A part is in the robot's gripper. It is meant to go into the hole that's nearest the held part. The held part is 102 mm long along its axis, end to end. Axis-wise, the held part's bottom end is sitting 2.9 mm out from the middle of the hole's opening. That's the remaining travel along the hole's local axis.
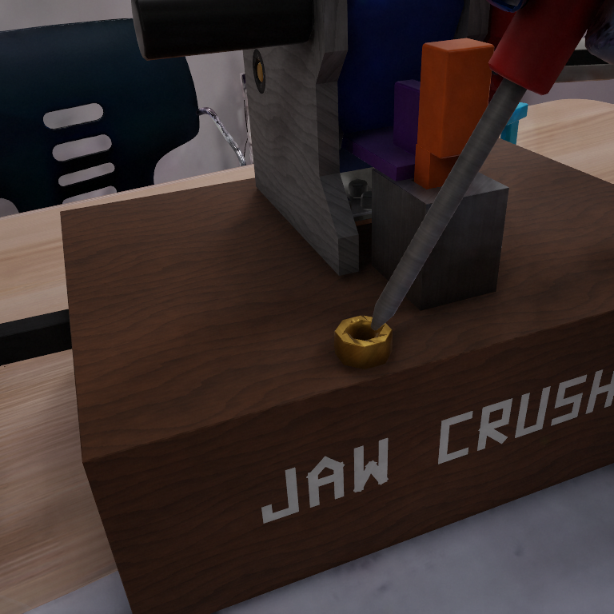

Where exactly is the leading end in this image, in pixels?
(373, 328)
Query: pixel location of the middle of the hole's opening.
(363, 330)
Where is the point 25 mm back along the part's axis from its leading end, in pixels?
(414, 257)
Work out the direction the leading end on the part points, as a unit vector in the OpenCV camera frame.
[-0.39, 0.78, 0.48]
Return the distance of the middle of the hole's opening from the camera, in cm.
18.3 cm
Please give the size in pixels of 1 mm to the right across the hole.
3.4
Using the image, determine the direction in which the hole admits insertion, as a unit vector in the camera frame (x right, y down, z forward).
[0.05, 0.85, 0.52]
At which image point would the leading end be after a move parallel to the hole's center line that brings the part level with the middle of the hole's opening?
(373, 337)
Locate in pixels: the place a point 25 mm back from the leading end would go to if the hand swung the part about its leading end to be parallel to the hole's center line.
(374, 250)
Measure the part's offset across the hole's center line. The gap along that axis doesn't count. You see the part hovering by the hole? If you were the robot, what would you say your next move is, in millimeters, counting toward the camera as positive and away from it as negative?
-3.7 mm
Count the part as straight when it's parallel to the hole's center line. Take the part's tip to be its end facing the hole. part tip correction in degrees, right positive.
26
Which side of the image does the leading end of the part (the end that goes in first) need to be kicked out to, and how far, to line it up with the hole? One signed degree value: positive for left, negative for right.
-26°
